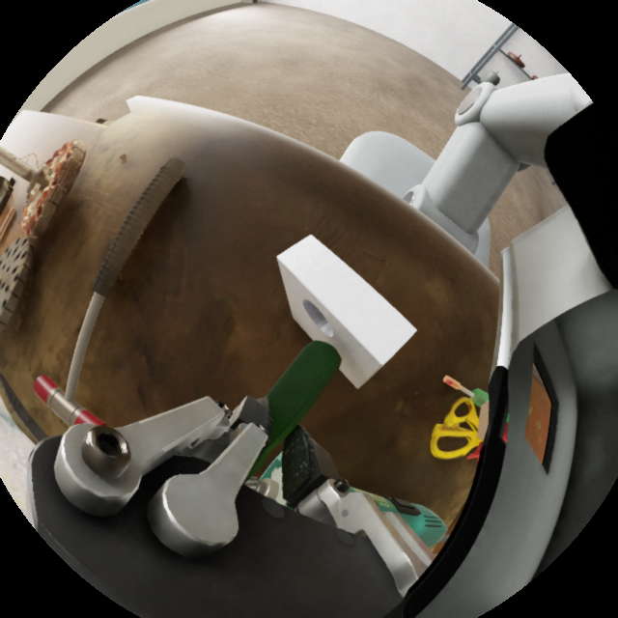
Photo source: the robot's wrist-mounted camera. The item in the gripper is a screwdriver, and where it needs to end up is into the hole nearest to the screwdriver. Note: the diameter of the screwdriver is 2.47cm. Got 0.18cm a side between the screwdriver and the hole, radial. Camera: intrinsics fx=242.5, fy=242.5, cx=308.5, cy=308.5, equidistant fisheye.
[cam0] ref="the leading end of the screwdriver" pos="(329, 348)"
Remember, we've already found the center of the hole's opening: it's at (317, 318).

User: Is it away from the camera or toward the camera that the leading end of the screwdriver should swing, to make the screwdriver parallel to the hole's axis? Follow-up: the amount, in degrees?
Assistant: 11° toward
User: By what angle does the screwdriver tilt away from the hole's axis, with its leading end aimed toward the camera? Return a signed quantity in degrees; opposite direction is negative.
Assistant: -11
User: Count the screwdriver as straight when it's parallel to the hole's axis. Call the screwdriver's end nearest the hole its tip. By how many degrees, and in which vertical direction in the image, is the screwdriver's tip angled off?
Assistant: 11° up
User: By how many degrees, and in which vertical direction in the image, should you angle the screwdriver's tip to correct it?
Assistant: 11° down
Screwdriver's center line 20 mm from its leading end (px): (310, 374)
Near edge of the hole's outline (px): (321, 312)
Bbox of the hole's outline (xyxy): [302, 298, 333, 336]
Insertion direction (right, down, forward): [0.77, -0.59, 0.25]
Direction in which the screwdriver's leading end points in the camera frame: [0.60, -0.67, 0.44]
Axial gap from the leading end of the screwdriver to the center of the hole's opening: 5.5 mm
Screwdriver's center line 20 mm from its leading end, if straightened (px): (304, 369)
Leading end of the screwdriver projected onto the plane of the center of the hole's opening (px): (336, 342)
